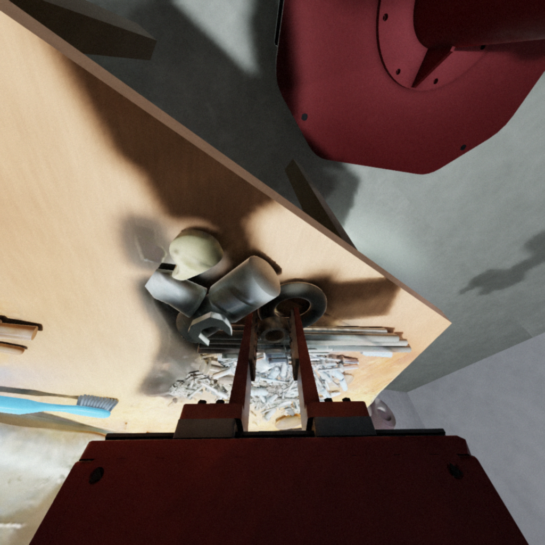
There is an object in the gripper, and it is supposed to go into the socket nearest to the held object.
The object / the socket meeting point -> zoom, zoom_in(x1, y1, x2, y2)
zoom_in(210, 240, 370, 400)
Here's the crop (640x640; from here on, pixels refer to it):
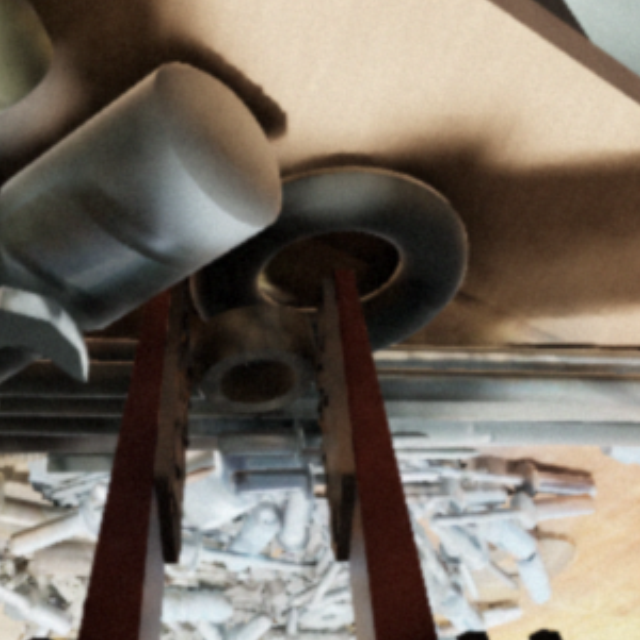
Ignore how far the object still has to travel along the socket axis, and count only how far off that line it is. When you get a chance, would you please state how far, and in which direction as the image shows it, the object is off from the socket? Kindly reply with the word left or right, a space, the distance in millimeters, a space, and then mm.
left 16.4 mm
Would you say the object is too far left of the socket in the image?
Yes
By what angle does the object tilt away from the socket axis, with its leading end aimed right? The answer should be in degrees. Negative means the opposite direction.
0
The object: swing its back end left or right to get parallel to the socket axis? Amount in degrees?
0°
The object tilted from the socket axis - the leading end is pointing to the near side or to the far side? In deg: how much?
1° to the near side
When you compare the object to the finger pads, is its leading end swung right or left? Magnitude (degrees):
6° left
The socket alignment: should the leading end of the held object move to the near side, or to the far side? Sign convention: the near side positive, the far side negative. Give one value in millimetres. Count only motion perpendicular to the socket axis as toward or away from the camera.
6.2
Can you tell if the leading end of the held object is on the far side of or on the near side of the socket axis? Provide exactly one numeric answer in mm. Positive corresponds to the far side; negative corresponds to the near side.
6.2
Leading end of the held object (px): (252, 343)
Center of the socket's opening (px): (334, 292)
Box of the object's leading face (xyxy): [190, 304, 314, 378]
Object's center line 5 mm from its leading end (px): (255, 366)
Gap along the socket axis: 3.4 mm
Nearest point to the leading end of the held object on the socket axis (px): (337, 307)
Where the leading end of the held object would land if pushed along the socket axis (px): (250, 328)
